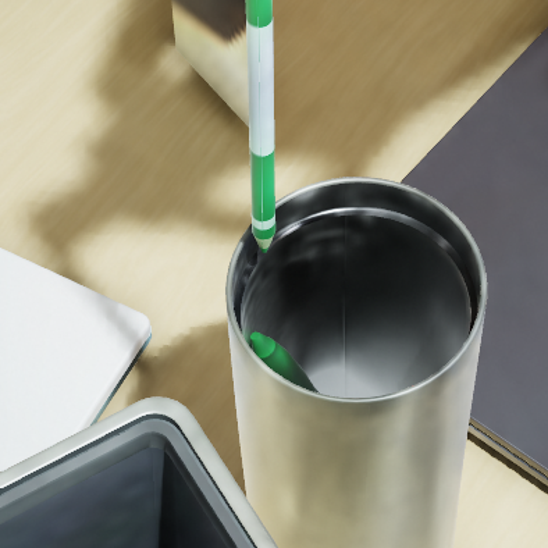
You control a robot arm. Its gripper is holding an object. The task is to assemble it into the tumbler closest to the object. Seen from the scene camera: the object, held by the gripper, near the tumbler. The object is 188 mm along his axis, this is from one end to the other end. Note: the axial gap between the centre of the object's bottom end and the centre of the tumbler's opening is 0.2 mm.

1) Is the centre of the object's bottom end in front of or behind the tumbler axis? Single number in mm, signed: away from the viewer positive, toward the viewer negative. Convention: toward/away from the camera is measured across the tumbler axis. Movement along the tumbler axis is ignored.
14
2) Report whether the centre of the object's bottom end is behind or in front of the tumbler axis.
behind
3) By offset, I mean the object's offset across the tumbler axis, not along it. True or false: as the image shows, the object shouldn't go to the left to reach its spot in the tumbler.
True
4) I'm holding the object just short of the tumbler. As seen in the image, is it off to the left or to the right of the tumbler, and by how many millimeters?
To the left, 28 mm
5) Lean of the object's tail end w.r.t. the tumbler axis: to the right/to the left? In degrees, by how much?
right, 1 deg
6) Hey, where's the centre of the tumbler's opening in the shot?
(356, 286)
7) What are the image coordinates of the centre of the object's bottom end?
(264, 250)
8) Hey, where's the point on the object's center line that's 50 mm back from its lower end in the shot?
(262, 158)
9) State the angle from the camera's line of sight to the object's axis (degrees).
32 deg
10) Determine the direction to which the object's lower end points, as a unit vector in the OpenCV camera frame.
[-0.05, 0.56, 0.83]
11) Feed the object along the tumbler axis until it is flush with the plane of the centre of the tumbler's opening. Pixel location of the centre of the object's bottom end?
(264, 251)
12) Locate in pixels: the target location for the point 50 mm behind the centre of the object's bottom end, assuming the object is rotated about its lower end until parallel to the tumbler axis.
(259, 159)
